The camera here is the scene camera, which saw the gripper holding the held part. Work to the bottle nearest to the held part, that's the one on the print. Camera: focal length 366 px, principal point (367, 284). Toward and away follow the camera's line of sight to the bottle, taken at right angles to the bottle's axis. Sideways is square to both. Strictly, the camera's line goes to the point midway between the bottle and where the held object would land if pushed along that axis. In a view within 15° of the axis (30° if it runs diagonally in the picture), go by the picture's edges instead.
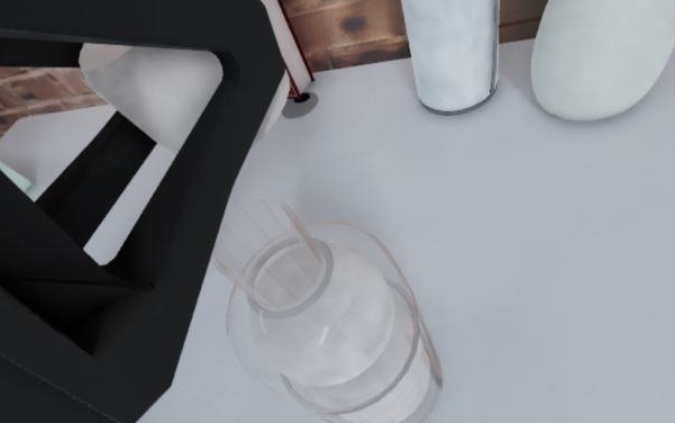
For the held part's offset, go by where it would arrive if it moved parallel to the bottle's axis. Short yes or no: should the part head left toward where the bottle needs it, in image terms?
Yes
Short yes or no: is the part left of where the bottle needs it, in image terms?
No
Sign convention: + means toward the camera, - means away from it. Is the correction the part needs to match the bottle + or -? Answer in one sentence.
The correction is +.
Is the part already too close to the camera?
No
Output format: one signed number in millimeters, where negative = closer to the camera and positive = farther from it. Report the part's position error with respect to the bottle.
5.1
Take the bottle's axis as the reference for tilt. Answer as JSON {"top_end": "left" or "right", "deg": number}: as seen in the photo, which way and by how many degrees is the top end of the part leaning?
{"top_end": "left", "deg": 9}
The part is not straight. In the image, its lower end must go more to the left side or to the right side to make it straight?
left
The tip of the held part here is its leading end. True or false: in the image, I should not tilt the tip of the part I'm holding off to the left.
False
